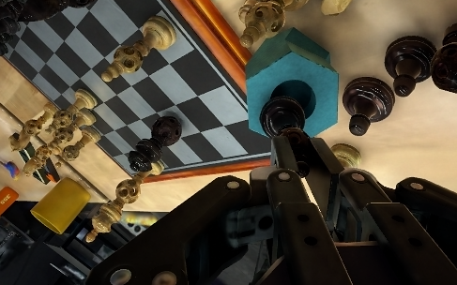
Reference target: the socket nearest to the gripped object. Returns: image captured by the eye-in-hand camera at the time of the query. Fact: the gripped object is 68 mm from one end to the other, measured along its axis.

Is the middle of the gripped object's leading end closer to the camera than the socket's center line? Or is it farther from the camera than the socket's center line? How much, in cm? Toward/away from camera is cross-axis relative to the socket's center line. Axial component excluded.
0.6 cm farther

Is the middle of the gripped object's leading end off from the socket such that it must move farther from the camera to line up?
no

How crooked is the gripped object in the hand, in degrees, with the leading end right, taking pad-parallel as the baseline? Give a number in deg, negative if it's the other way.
1

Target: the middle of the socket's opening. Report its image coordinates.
[292, 102]

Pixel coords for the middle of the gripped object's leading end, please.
[281, 116]

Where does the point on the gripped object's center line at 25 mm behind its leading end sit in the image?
[287, 133]

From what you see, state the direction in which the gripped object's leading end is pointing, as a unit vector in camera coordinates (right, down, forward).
[-0.01, -0.36, 0.93]

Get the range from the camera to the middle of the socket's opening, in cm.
21.9 cm

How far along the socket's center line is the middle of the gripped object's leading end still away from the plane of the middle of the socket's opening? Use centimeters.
0.3 cm

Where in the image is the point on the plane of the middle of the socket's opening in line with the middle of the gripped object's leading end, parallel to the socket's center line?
[280, 115]
